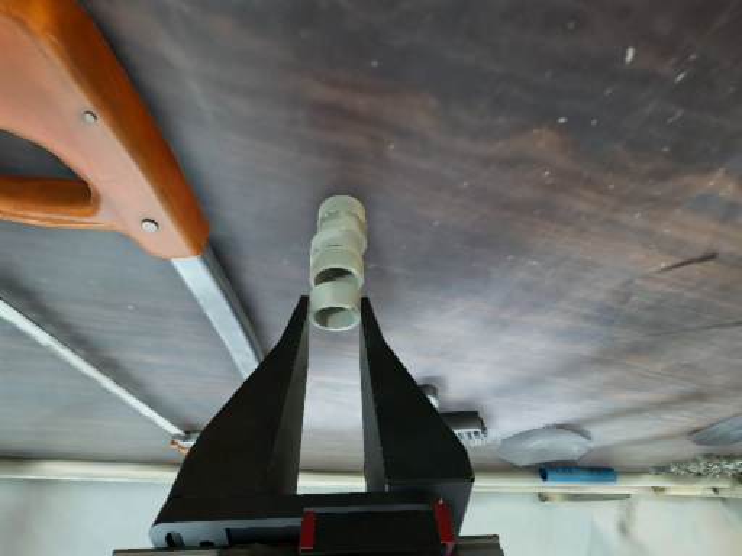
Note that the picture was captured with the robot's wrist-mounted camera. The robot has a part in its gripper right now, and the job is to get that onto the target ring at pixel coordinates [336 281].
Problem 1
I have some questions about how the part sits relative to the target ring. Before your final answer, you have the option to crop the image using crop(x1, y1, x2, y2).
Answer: crop(260, 200, 410, 350)
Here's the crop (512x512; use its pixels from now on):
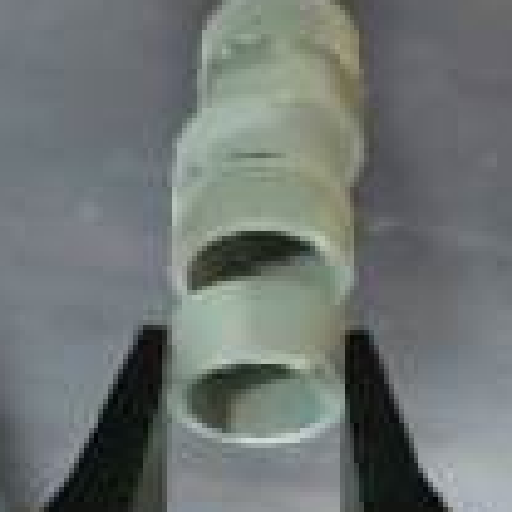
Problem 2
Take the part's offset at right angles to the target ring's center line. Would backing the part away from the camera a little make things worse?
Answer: Yes
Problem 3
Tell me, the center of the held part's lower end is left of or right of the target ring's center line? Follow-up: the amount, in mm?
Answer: Left, 0.1 mm
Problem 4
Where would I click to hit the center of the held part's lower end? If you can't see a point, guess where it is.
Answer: [260, 326]
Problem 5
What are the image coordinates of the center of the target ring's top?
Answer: [262, 278]
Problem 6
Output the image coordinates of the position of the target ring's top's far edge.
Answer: [261, 332]
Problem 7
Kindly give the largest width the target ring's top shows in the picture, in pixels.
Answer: 182 px
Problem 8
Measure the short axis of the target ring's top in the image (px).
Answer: 112 px
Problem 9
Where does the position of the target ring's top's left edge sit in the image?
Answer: [169, 277]
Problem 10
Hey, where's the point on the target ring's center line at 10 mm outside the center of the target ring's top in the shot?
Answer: [260, 349]
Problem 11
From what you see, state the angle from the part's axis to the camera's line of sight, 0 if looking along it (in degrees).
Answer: 57°
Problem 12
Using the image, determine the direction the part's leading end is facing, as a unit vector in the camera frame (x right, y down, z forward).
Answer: [-0.03, -0.81, 0.58]
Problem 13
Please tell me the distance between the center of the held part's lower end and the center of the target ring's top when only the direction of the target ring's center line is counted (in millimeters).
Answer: 1.3 mm
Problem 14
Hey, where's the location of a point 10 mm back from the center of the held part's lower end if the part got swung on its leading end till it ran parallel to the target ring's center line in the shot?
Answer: [259, 397]
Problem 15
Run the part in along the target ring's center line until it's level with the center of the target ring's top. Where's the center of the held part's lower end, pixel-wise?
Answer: [260, 317]
